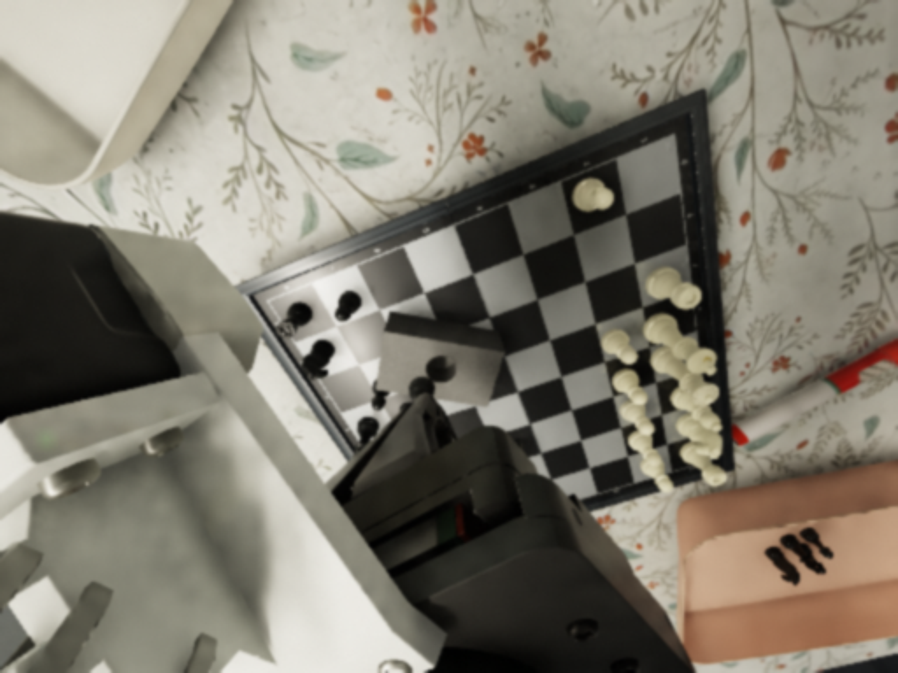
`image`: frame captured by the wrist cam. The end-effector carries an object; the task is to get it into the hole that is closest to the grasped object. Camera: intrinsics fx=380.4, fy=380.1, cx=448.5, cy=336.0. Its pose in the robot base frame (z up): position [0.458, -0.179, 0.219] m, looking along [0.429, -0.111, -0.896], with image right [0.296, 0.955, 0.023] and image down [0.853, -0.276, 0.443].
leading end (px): [422, 387]
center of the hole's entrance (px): [441, 369]
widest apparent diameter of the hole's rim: 31 px
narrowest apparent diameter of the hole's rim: 27 px
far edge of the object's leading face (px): [421, 397]
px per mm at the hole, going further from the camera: 1.6
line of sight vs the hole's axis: 31°
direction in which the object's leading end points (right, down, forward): [-0.02, -0.43, 0.90]
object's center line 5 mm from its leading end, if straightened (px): [421, 393]
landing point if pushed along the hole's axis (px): [423, 363]
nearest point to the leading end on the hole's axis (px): [441, 393]
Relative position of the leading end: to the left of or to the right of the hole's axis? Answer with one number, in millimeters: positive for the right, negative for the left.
-9.2
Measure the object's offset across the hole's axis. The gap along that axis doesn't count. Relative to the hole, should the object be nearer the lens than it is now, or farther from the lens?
Farther
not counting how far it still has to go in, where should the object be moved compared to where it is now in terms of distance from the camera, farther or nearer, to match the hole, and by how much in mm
farther, 3.4 mm
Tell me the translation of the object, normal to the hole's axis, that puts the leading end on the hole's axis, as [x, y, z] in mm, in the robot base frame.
[6.3, 7.5, 0.0]
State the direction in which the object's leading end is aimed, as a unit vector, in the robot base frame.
[0.01, 0.00, -1.00]
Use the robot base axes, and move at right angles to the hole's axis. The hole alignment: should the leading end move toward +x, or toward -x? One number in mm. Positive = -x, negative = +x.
-6.3
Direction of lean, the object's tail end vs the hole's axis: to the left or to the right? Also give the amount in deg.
Unclear from this view: probably between 18° left and 16° right. I'd look again from closer, or from another side.
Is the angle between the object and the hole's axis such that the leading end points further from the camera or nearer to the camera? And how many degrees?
Unclear from this view: somewhere between 8° nearer and 26° further. I'd look again from closer, or from another side.
